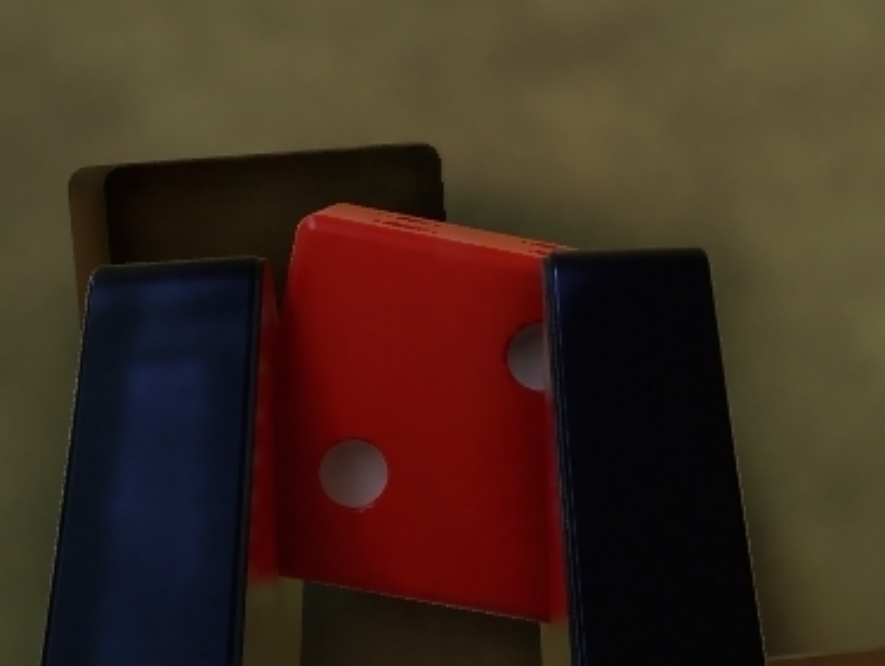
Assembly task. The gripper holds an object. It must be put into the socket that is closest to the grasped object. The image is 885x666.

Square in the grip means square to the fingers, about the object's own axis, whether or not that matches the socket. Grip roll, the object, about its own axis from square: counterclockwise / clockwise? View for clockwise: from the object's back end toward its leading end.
clockwise

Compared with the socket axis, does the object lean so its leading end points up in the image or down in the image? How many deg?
up, 0.7 degrees

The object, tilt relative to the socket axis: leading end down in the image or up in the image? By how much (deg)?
up, 0.7 degrees

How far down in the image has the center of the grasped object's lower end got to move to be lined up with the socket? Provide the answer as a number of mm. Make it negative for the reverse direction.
-1.9

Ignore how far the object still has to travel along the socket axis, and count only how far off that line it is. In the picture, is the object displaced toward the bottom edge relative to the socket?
Yes

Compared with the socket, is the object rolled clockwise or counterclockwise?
clockwise

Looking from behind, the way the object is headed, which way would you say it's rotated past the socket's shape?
Clockwise.
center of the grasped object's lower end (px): (452, 379)
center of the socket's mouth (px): (269, 337)
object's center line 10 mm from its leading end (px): (448, 407)
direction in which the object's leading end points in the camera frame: [-0.08, -0.06, 0.99]
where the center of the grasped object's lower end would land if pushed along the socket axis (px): (453, 372)
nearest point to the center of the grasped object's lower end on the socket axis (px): (262, 343)
